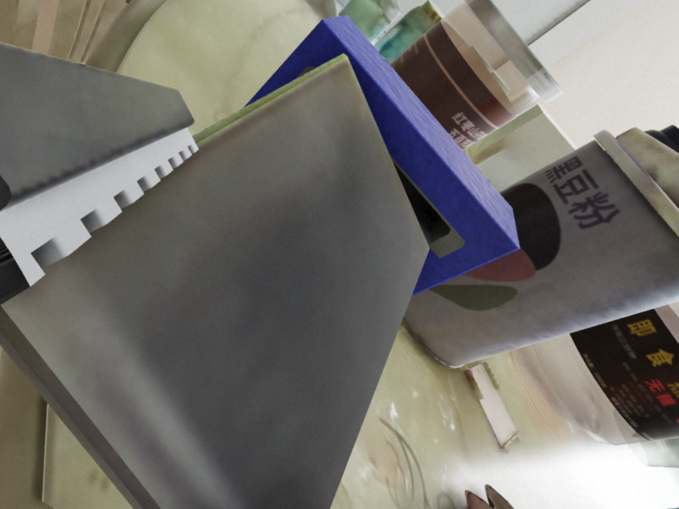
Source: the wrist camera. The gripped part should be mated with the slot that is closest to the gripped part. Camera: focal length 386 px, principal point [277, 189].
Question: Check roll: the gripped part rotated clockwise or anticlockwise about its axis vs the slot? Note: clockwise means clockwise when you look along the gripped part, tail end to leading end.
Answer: Clockwise

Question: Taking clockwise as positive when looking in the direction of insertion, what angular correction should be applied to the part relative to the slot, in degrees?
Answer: -18°
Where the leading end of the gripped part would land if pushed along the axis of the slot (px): [392, 142]
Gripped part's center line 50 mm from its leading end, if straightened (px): [339, 240]
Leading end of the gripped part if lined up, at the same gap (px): [366, 184]

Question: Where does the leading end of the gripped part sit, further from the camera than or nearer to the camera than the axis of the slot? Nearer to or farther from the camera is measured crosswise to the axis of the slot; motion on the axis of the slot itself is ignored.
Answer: Nearer

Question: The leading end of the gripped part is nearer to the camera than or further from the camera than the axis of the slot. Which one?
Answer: Nearer
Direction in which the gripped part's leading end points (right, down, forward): [0.51, -0.47, 0.72]
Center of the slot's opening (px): [377, 164]
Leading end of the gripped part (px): [383, 159]

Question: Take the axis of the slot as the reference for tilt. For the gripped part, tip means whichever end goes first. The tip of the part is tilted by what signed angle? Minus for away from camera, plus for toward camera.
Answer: +7°

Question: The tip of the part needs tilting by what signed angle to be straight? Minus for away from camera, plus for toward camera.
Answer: -7°
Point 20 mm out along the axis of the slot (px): [365, 185]
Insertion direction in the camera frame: [0.41, -0.41, 0.81]
